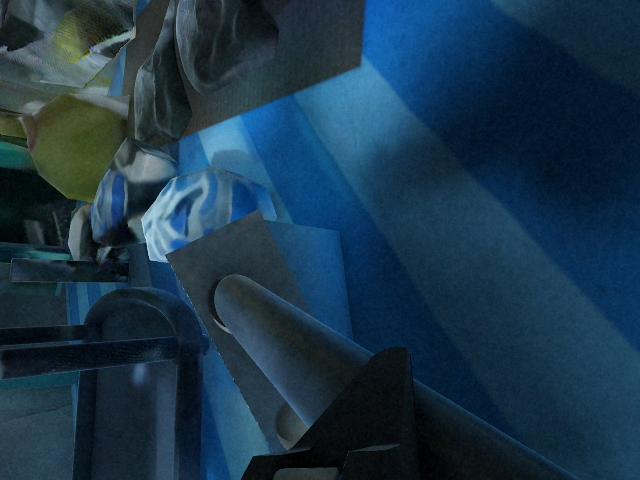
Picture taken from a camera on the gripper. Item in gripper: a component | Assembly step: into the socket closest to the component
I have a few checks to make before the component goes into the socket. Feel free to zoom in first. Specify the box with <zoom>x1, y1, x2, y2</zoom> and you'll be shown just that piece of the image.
<zoom>170, 240, 340, 410</zoom>
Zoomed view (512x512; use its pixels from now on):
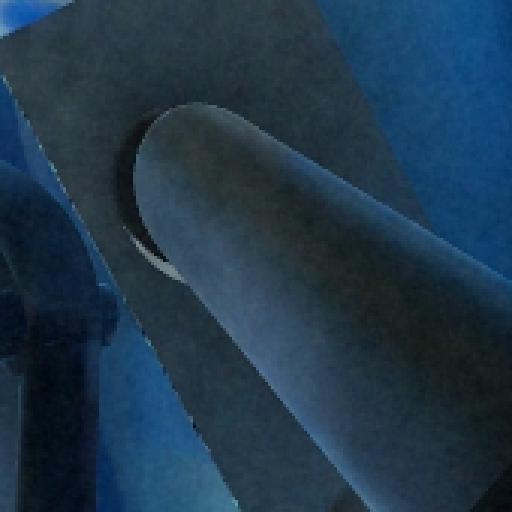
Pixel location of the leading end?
(215, 196)
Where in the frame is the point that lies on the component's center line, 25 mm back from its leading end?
(256, 233)
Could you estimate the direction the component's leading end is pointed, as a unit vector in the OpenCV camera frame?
[-0.42, -0.07, 0.90]
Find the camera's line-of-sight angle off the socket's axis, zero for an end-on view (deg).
8.9
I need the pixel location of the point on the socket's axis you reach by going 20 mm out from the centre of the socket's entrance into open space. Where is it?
(207, 210)
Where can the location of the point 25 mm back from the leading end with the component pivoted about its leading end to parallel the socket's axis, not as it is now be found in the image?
(237, 214)
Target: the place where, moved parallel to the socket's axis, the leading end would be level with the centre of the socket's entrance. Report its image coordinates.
(203, 186)
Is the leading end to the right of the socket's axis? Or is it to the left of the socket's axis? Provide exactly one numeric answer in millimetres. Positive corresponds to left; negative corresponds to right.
-1.7
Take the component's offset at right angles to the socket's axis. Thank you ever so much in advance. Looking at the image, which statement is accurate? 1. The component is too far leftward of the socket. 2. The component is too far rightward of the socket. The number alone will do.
2
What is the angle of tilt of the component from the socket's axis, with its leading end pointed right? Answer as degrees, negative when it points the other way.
-6.8
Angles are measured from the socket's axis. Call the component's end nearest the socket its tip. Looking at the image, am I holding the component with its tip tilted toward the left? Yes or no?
Yes
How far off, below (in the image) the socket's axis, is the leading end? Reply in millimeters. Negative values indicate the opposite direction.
-1.8
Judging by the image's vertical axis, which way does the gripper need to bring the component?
Down
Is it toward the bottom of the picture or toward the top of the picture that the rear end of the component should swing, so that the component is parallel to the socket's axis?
Up
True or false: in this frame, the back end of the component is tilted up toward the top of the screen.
False
